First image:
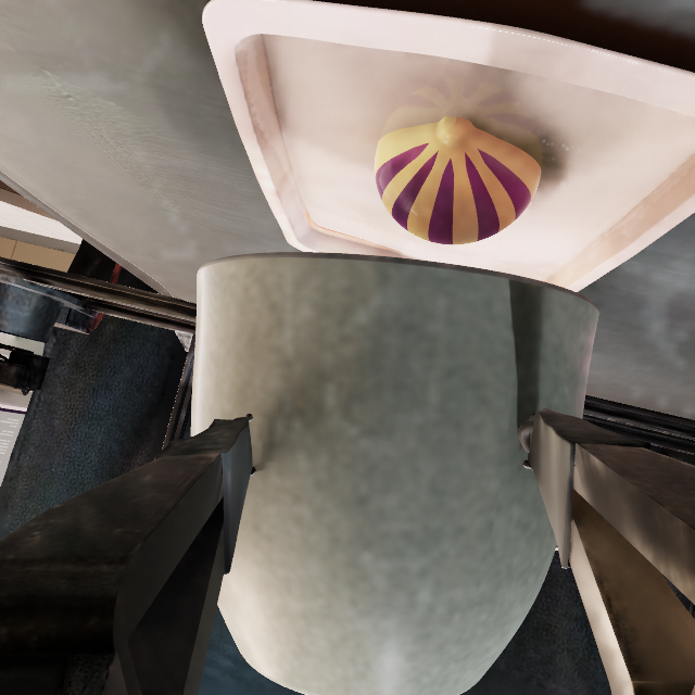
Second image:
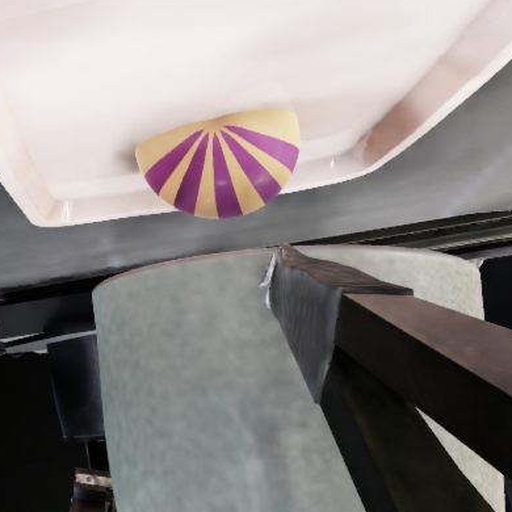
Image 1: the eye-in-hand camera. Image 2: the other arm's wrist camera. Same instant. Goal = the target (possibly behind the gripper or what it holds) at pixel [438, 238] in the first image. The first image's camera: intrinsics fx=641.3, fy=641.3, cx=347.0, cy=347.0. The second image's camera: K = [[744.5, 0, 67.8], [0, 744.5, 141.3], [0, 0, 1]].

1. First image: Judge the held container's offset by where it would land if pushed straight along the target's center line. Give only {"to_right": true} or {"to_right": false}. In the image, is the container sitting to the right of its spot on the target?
{"to_right": false}
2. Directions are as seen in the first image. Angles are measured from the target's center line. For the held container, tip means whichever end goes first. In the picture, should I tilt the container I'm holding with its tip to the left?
No
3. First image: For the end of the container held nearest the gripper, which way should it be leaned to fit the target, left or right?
left
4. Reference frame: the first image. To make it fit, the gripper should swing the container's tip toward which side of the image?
Right
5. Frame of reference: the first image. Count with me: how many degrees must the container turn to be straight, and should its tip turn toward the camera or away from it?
4 degrees, away from the camera.
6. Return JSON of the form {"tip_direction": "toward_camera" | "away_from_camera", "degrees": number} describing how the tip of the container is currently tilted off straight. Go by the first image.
{"tip_direction": "toward_camera", "degrees": 4}
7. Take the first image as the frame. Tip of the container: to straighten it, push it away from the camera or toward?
Away
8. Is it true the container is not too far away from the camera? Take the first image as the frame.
Yes
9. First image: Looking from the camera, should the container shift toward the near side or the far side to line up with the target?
Far side
